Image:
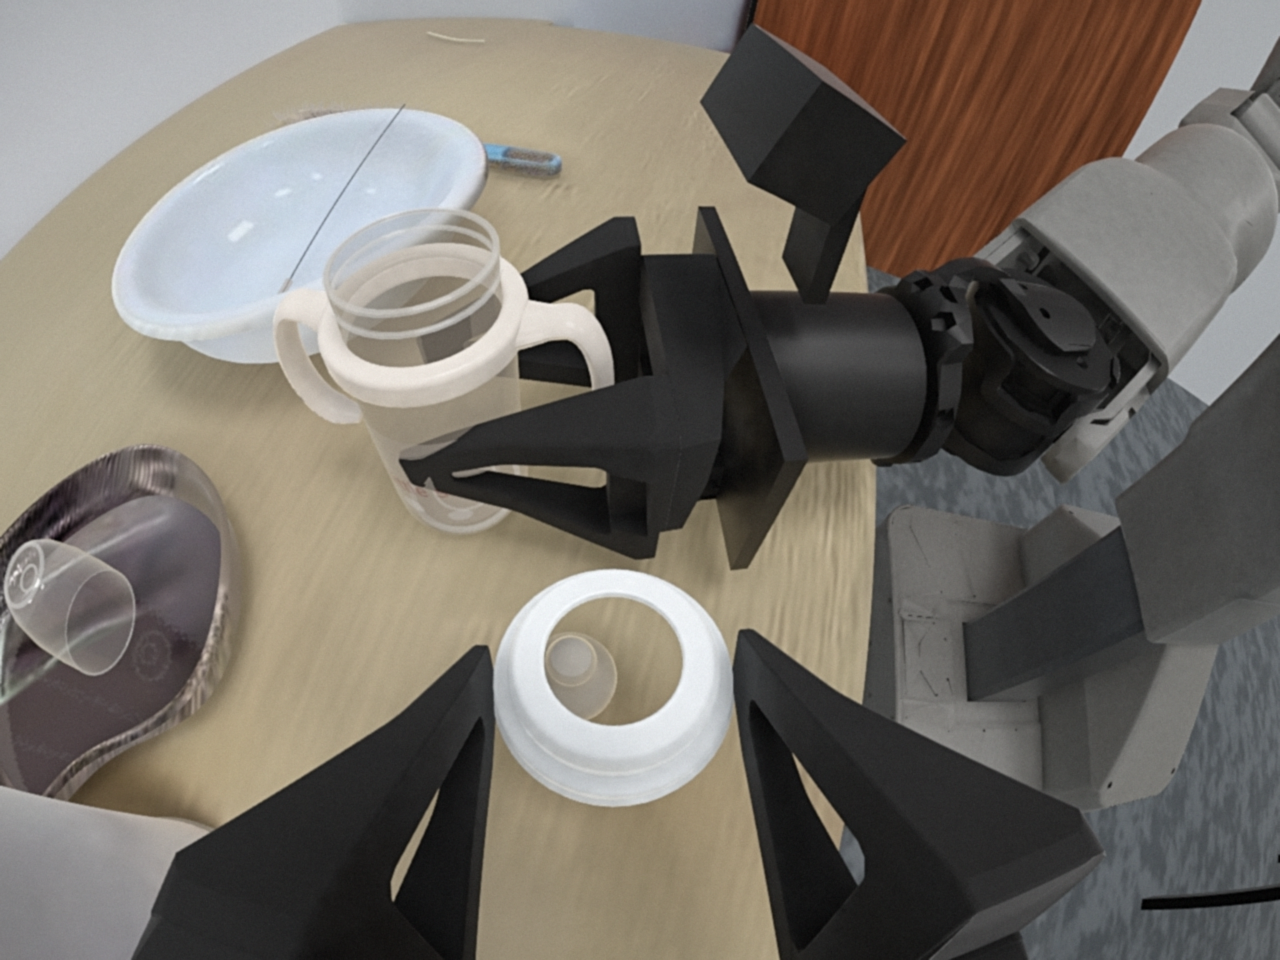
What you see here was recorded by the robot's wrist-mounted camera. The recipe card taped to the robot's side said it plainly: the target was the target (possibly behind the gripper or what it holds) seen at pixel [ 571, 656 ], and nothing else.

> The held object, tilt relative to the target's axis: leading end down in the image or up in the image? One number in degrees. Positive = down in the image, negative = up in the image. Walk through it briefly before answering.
Leading end at x=613, y=688
20 mm back along its center line: x=613, y=662
If it were straight, that would be at x=621, y=669
The difference has a component of 6.9 px up in the image
At about 5.28 px/mm, that's 6.9 / 5.28 = 1.3 mm
Its top leans asin(1.3 / 20) = 4° that way, so its leading end points down in the image
Final answer: 4
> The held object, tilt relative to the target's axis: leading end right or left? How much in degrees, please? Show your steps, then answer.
Leading end at x=613, y=688
20 mm back along its center line: x=613, y=662
If it were straight, that would be at x=621, y=669
The difference has a component of 7.3 px left
At about 5.49 px/mm, that's 7.3 / 5.49 = 1.3 mm
Its top leans asin(1.3 / 20) = 4° that way, so its leading end points right
Final answer: 4 degrees right
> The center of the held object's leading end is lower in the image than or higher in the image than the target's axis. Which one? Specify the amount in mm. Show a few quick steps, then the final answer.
Leading end at x=613, y=688, target at x=571, y=656
Gap along the axis ≈ 7.7 mm
Pushed straight on, it lands at x=610, y=694
Its miss has a component of 36.6 px down in the image
Scale that way ≈ 4.18 px/mm
Offset = 36.6 / 4.18 = 8.8 mm
Final answer: 8.8 mm lower
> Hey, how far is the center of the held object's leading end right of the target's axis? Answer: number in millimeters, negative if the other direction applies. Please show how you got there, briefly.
Leading end at x=613, y=688, target at x=571, y=656
Gap along the axis ≈ 7.7 mm
Pushed straight on, it lands at x=610, y=694
Its miss has a component of 40.9 px right
Scale that way ≈ 4.35 px/mm
Offset = 40.9 / 4.35 = 9.4 mm
Final answer: 9.4
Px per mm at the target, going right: 4.3
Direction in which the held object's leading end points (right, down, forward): [-0.05, 0.58, 0.81]
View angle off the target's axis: 13 degrees
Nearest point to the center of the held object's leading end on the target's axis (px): x=571, y=648
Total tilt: 5 degrees
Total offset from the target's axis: 12.8 mm
